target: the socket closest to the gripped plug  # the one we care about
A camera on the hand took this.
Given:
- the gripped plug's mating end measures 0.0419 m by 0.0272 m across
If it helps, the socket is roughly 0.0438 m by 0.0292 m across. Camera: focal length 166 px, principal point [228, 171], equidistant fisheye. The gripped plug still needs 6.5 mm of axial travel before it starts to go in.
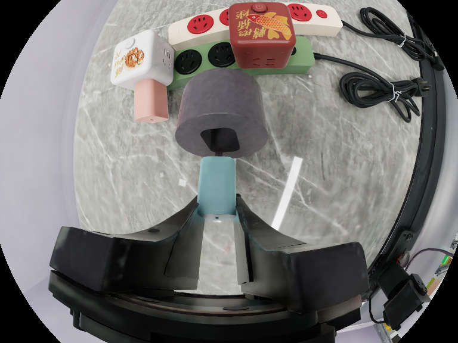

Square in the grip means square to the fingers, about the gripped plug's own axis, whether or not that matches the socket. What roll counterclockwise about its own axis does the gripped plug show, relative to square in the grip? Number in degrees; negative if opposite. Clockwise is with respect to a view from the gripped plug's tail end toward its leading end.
0
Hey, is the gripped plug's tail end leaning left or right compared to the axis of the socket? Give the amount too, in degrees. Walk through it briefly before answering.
Leading end at [219, 151]
50 mm back along its center line: [217, 207]
If it were straight, that would be at [218, 208]
The difference has a component of 0.9 px left
At about 1.26 px/mm, that's 0.9 / 1.26 = 0.7 mm
Its tail end leans asin(0.7 / 50) = 1° that way, so its leading end points right
=> left, 1°
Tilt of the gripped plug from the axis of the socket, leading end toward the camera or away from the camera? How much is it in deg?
away, 5°
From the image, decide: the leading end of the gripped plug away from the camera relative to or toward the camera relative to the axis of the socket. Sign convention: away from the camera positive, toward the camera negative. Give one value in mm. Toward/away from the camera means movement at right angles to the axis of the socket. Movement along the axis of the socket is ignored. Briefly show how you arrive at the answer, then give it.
Leading end at [219, 151], socket at [221, 141]
Gap along the axis ≈ 6.5 mm
Pushed straight in, it lands at [219, 144]
Its miss has a component of 3.0 px away from the camera
Scale that way ≈ 0.52 px/mm
Offset = 3.0 / 0.52 = 5.8 mm
=> 5.8
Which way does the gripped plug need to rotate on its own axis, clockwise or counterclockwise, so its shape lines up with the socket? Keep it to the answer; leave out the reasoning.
counterclockwise
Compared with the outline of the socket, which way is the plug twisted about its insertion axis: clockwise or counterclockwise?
It's twisted clockwise.
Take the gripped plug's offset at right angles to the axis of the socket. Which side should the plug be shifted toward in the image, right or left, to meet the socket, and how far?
Right, 2.0 mm
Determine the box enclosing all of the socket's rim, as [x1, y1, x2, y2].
[200, 127, 240, 152]
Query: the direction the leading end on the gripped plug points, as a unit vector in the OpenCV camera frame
[0.01, -0.92, 0.39]
